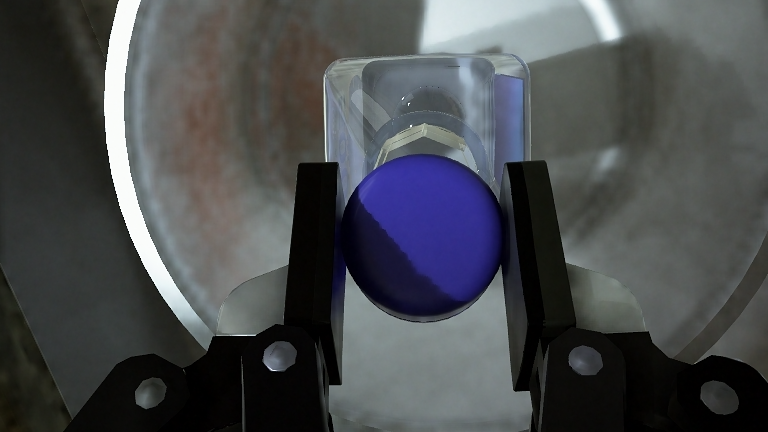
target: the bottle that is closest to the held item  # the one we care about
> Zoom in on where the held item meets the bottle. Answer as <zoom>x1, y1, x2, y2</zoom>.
<zoom>240, 50, 570, 380</zoom>
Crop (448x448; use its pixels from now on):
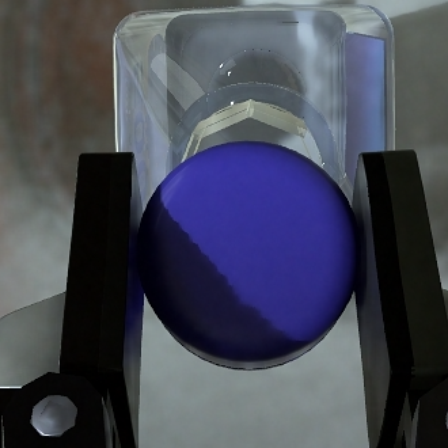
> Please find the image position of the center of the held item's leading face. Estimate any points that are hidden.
(248, 268)
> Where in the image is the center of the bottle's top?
(250, 187)
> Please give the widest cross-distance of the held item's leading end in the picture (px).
203 px
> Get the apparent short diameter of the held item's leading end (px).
199 px
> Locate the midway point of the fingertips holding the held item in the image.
(246, 197)
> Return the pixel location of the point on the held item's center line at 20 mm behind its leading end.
(247, 247)
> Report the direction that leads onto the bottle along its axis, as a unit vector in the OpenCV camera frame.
[0.07, -0.21, 0.98]
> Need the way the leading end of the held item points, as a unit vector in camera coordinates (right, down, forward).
[0.05, 0.18, 0.98]
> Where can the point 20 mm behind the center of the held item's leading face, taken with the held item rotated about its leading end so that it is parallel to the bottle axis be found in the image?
(246, 305)
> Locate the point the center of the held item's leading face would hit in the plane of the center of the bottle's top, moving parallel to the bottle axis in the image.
(249, 252)
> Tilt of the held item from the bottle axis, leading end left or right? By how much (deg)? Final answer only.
0°
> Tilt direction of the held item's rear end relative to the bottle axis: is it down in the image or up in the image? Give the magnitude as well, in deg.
up, 23°
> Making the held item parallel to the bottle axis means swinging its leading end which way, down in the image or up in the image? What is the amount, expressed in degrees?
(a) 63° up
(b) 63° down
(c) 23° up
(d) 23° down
c
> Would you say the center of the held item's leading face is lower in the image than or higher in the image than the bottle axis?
lower
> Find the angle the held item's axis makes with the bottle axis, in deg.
23°
